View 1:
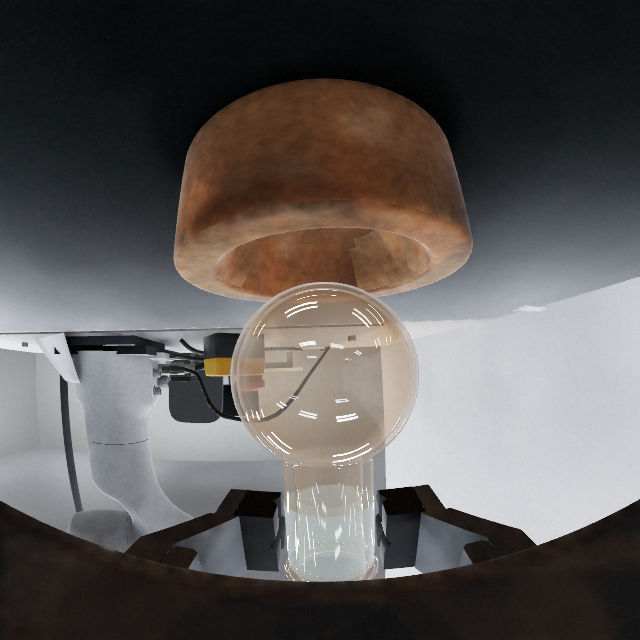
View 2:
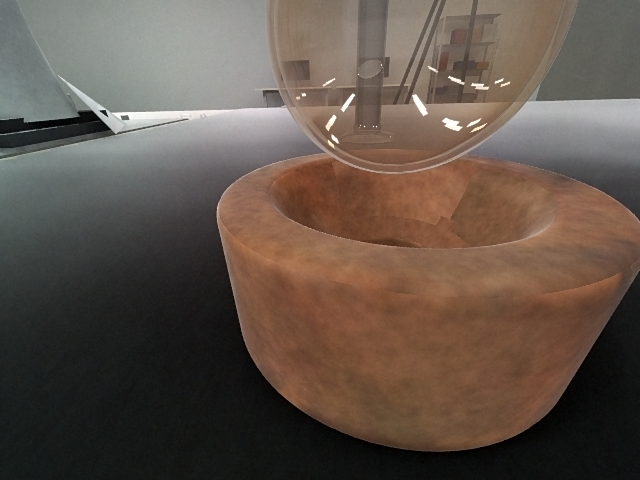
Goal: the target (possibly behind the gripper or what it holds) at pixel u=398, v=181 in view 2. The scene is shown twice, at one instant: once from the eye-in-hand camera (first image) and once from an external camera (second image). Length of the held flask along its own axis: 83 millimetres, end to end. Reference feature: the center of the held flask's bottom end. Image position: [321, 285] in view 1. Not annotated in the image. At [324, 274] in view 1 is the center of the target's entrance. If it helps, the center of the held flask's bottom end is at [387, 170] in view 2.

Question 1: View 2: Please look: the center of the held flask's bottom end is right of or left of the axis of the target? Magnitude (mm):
Left, 2.6 mm
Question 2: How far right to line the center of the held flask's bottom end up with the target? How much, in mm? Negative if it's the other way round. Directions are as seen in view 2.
2.6
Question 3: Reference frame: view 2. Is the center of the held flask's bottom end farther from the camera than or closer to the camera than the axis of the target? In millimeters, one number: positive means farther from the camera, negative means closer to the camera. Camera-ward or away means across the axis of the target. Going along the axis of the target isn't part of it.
0.1
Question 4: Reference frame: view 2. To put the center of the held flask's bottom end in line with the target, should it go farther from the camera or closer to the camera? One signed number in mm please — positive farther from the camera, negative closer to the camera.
-0.1
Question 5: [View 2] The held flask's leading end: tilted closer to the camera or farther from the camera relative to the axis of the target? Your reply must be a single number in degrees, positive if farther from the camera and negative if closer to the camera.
-1
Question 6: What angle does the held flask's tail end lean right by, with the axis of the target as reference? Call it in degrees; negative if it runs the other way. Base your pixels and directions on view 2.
1
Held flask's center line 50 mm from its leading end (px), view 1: [327, 471]
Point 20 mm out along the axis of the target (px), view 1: [328, 349]
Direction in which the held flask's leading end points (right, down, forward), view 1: [-0.03, -0.99, 0.17]
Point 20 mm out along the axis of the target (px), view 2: [409, 78]
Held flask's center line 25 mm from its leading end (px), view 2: [402, 30]
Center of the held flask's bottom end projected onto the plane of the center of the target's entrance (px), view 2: [386, 181]
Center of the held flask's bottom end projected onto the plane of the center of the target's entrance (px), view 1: [320, 276]
